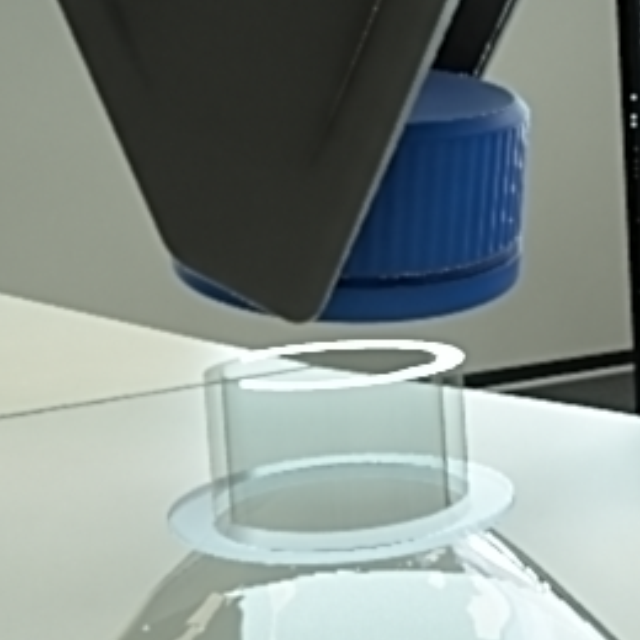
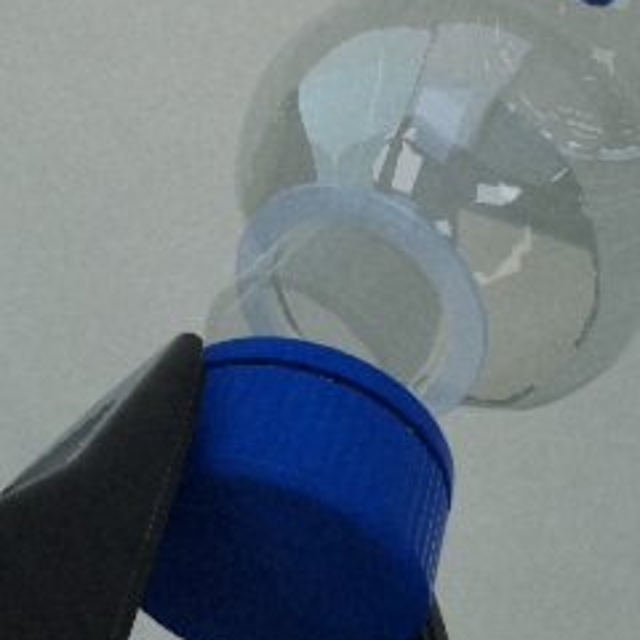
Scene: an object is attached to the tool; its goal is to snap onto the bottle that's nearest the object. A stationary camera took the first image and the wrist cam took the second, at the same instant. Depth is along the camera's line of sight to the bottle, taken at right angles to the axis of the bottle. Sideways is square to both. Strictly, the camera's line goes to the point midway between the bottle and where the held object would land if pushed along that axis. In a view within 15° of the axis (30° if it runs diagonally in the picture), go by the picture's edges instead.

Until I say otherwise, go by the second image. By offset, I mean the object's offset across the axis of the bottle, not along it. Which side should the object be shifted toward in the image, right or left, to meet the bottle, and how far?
Left, 5.4 mm
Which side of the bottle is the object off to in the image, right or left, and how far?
Right, 5.4 mm
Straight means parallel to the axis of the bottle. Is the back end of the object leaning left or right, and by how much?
Right, 15°
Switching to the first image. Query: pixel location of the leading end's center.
(346, 261)
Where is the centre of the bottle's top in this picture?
(333, 362)
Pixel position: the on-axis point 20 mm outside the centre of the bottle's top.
(319, 145)
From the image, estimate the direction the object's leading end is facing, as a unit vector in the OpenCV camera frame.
[-0.04, 0.95, 0.31]
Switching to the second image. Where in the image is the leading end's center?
(298, 456)
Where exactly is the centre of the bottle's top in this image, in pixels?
(298, 374)
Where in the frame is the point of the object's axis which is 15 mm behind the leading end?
(254, 583)
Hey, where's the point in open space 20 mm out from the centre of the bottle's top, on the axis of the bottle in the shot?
(188, 495)
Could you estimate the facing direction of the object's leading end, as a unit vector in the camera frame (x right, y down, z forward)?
[0.25, -0.64, 0.73]
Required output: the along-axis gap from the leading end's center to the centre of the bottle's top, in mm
9.6 mm
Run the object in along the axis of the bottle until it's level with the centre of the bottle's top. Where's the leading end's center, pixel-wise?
(344, 400)
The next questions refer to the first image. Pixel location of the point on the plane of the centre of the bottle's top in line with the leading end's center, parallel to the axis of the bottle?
(353, 370)
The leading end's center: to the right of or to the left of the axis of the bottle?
Right
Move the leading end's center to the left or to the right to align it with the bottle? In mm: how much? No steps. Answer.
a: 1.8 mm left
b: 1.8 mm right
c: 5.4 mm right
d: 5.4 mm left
a
